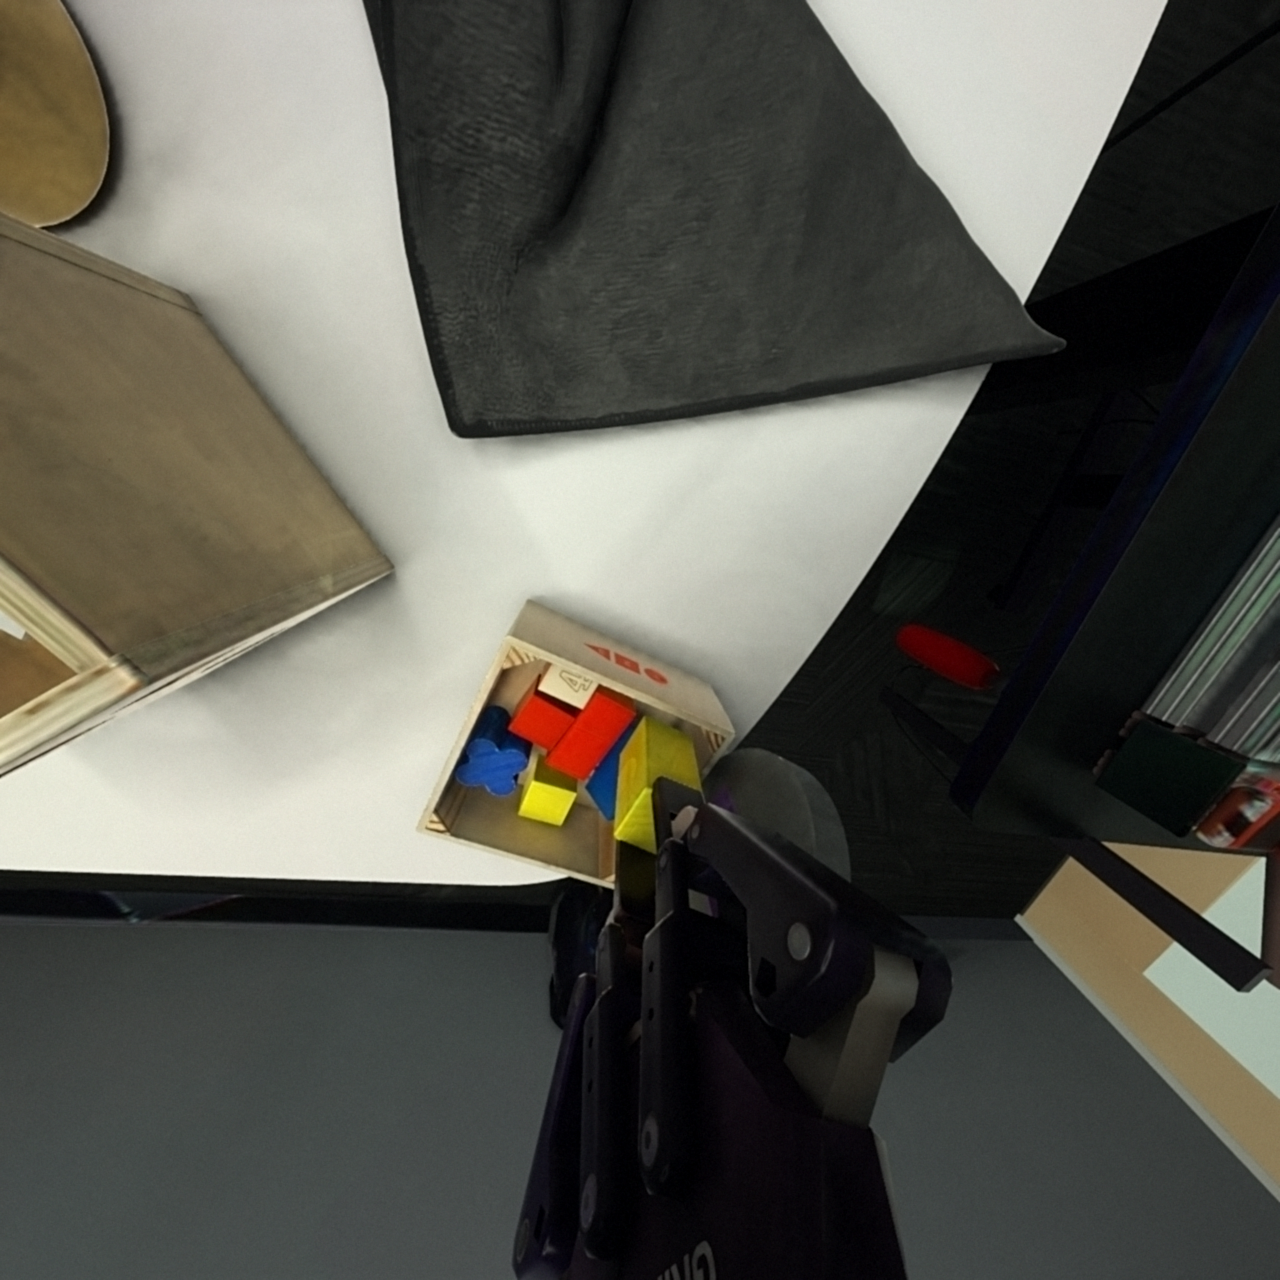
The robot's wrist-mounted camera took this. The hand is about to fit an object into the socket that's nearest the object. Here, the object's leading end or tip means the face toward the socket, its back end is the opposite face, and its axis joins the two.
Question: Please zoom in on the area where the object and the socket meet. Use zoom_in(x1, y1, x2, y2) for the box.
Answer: zoom_in(540, 670, 890, 1020)
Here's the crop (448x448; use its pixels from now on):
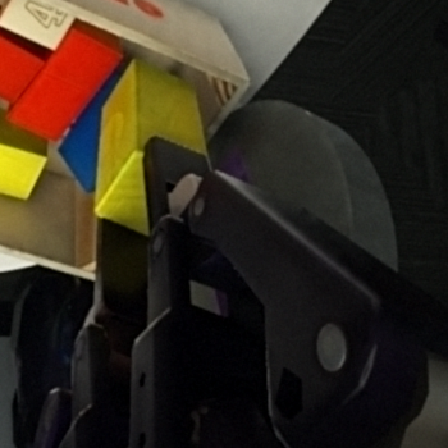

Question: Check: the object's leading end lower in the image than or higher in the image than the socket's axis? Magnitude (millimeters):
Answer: Higher, 21.2 mm

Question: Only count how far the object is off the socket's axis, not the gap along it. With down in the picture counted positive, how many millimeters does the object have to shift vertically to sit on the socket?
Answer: 21.2 mm

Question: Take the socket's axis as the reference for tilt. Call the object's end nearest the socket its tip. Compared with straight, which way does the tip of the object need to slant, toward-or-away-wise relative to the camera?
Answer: Away from the camera

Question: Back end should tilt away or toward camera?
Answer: toward

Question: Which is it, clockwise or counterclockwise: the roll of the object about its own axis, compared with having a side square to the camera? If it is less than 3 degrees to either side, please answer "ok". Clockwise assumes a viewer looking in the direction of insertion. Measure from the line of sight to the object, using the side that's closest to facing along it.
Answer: Clockwise

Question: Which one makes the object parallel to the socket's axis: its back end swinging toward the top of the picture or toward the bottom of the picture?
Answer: Down

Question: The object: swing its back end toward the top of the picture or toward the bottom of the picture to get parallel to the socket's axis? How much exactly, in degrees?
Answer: Down, 2 degrees

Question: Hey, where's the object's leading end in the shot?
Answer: [183, 156]

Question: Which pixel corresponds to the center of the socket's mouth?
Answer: [234, 241]

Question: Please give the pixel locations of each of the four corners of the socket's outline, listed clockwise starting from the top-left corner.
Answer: [237, 151], [290, 293], [230, 354], [193, 203]

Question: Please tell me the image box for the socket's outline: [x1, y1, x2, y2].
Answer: [193, 151, 290, 354]

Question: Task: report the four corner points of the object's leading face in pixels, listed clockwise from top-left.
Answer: [195, 84], [215, 187], [169, 247], [160, 134]

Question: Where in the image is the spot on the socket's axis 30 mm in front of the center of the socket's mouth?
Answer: [169, 216]

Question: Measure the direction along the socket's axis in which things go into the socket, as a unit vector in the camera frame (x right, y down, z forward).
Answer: [0.85, 0.45, 0.27]

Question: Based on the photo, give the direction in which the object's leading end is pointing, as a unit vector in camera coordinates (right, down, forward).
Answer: [0.88, 0.45, 0.16]

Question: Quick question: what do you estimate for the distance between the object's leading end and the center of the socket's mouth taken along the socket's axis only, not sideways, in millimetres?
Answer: 32.7 mm

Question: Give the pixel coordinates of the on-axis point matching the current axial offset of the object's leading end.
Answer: [163, 213]

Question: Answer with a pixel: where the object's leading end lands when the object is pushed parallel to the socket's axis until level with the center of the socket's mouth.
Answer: [251, 185]

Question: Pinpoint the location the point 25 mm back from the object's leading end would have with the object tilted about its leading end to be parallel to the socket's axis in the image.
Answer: [127, 132]
